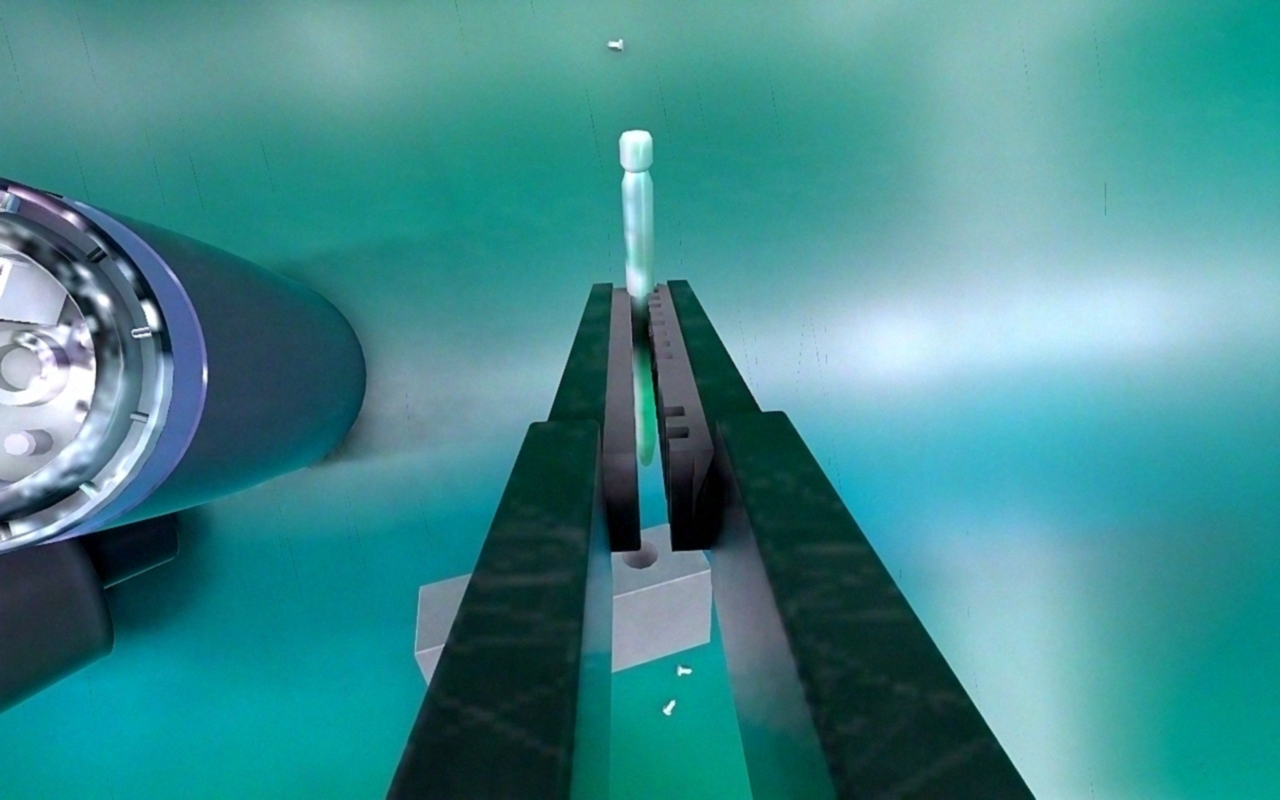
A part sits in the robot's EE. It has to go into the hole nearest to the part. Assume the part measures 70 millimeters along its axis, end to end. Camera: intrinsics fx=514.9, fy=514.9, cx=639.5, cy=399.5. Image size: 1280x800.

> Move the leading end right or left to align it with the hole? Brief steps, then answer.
Leading end at x=646, y=469, hole at x=639, y=554
Gap along the axis ≈ 28.2 mm
Pushed straight in, it lands at x=650, y=555
Its miss has a component of 10.5 px right
Scale that way ≈ 3.87 px/mm
Offset = 10.5 / 3.87 = 2.7 mm
Answer: Left
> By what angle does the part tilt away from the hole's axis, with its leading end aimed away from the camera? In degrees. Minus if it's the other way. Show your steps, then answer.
If it were straight, the part would be seen about 51° from end-on
It's seen about 44° from end-on
Its back end leans 51 - 44 = 7° closer to the camera, so its leading end points farther from the camera
Answer: 7
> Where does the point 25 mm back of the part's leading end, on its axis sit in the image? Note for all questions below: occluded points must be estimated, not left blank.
x=643, y=382
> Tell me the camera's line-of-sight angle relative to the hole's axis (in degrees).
42
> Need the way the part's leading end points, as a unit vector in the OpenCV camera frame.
[0.03, 0.78, 0.62]
